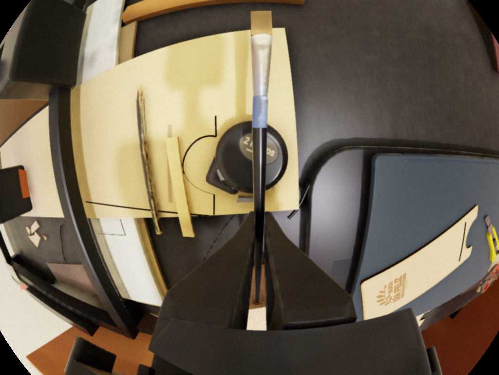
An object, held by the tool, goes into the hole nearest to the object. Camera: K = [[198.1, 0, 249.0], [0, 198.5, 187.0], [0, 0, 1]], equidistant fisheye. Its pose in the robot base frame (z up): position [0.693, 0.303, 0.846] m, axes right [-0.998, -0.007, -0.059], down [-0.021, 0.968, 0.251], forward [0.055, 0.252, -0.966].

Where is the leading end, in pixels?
(257, 301)
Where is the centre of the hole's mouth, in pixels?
(256, 302)
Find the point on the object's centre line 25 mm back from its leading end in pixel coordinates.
(258, 280)
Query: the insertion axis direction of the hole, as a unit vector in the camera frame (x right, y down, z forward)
[-0.01, 0.97, 0.25]
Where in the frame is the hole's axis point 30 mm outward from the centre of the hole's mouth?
(257, 274)
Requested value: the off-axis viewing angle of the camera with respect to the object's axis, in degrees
39
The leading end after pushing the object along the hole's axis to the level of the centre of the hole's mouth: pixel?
(257, 302)
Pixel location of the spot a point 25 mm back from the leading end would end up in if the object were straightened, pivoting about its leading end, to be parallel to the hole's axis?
(258, 278)
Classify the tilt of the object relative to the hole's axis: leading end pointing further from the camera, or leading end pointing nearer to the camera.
Further
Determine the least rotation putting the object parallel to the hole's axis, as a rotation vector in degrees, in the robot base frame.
[4, 0, 0]
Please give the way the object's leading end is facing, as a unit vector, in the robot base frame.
[0.00, 1.00, -0.07]
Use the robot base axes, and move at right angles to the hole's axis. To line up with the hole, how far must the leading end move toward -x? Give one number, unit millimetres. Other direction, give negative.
-1
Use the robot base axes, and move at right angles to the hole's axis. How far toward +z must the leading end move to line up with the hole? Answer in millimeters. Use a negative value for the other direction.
0
